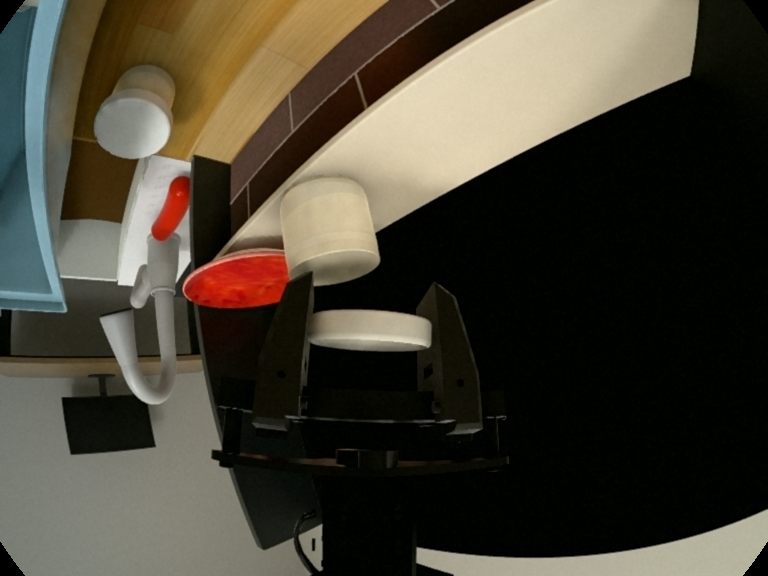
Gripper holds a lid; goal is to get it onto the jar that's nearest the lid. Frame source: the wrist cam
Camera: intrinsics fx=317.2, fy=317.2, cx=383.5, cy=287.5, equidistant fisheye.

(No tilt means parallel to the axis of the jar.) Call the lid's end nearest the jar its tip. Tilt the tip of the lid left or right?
Left
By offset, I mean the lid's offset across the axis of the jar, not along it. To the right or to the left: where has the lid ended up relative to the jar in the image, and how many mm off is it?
To the right, 9.2 mm
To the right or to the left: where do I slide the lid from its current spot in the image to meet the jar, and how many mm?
To the left, 9.2 mm
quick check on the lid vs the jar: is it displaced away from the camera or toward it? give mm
toward the camera, 11.2 mm
